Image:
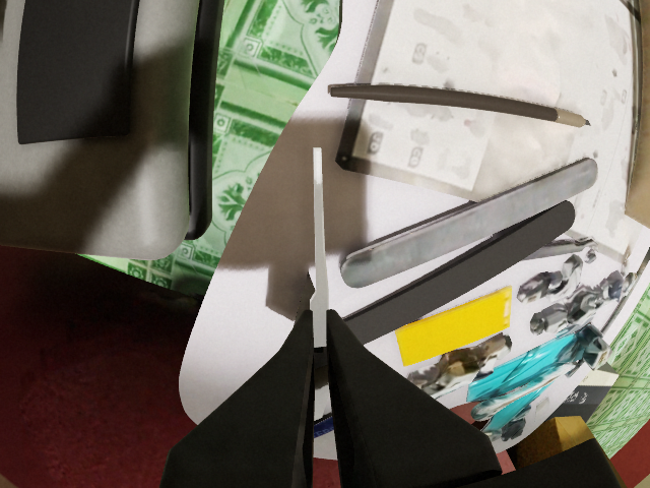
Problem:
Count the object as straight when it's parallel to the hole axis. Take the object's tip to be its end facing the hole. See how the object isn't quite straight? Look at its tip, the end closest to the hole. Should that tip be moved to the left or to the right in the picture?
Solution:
Left
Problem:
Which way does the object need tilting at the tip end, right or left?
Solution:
Left
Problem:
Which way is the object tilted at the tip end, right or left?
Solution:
Right
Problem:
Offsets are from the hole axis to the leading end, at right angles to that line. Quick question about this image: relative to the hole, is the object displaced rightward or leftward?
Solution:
It's displaced rightward.
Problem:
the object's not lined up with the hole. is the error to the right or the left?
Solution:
to the right
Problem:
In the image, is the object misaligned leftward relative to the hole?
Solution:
No
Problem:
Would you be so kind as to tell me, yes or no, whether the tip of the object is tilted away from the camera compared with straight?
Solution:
Yes
